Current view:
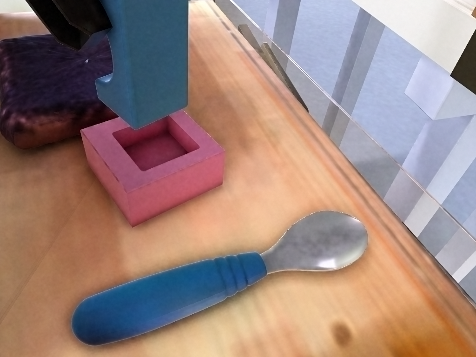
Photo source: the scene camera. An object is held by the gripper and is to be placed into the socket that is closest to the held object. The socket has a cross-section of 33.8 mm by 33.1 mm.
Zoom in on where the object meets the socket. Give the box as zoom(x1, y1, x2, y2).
zoom(10, 0, 280, 270)
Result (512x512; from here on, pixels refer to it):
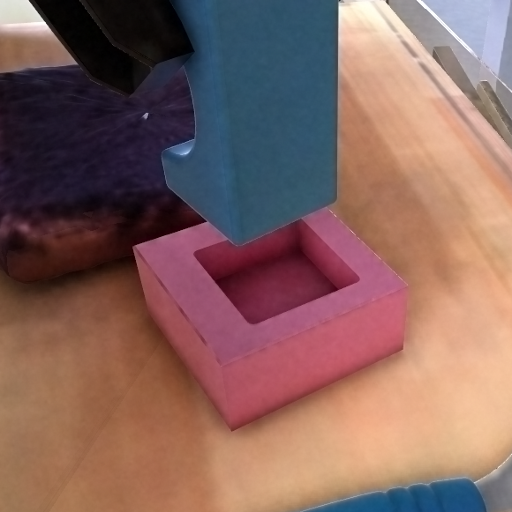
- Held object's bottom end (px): (253, 195)
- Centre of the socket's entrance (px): (276, 266)
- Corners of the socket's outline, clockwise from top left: (191, 252), (298, 215), (362, 280), (250, 326)
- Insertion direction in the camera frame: [-0.09, 0.70, 0.71]
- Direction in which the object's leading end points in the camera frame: [-0.10, 0.69, 0.72]
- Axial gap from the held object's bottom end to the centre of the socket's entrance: 24 mm
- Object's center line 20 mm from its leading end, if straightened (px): (245, 121)
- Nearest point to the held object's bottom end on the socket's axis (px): (270, 190)
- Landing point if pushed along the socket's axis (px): (260, 272)

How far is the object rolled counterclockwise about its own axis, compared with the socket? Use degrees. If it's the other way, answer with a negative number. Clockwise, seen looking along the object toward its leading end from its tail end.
7

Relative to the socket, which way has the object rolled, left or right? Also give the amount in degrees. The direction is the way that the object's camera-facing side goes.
7° right

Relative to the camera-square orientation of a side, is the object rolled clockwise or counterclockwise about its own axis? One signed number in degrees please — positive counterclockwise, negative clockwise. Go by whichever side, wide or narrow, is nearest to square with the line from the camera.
32

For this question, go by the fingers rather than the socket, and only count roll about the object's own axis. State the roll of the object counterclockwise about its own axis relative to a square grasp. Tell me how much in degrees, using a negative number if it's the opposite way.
0

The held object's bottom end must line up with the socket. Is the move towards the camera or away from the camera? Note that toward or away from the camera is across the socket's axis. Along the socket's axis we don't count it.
Away

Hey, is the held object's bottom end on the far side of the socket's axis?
No

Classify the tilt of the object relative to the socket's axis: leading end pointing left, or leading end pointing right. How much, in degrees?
0°

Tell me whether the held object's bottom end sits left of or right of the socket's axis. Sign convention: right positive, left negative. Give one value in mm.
-4
